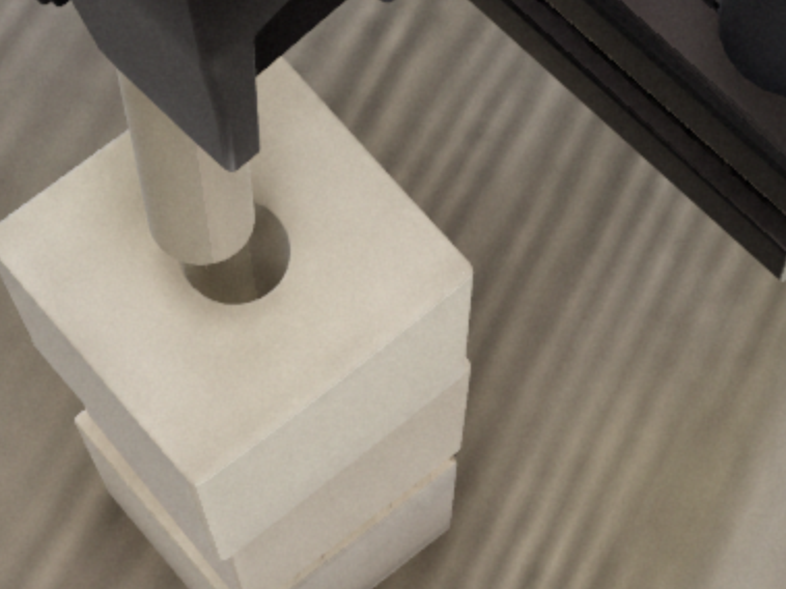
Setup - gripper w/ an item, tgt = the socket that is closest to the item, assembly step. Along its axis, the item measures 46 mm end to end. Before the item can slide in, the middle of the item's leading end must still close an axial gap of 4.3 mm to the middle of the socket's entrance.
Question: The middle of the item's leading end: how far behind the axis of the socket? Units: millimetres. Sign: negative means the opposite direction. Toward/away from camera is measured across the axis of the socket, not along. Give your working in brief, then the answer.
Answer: Lower end at (201, 221), socket at (235, 250)
Gap along the axis ≈ 4.3 mm
Pushed straight in, it lands at (206, 241)
Its miss has a component of 13.7 px away from the viewer
Scale that way ≈ 10.97 px/mm
Offset = 13.7 / 10.97 = 1.2 mm
Answer: 1.2
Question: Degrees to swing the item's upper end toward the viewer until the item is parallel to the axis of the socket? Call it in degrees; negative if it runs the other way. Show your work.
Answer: If it were straight, the item would be seen about 24° from end-on
It's seen about 29° from end-on
Its upper end leans 29 - 24 = 5° away from the viewer, so its lower end points toward the viewer
Answer: 5
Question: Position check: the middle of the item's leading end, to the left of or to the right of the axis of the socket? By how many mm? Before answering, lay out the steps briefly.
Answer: Lower end at (201, 221), socket at (235, 250)
Gap along the axis ≈ 4.3 mm
Pushed straight in, it lands at (206, 241)
Its miss has a component of 26.5 px to the left
Scale that way ≈ 12.0 px/mm
Offset = 26.5 / 12.0 = 2.2 mm
Answer: 2.2 mm left
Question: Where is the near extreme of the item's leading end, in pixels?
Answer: (211, 266)
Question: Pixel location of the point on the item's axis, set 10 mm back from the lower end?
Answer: (192, 157)
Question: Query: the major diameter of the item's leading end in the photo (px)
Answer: 106
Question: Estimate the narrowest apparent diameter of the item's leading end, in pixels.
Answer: 91
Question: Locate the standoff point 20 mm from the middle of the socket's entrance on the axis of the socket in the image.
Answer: (215, 146)
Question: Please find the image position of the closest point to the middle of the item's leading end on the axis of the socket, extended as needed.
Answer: (231, 230)
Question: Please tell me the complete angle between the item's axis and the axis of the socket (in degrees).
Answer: 5
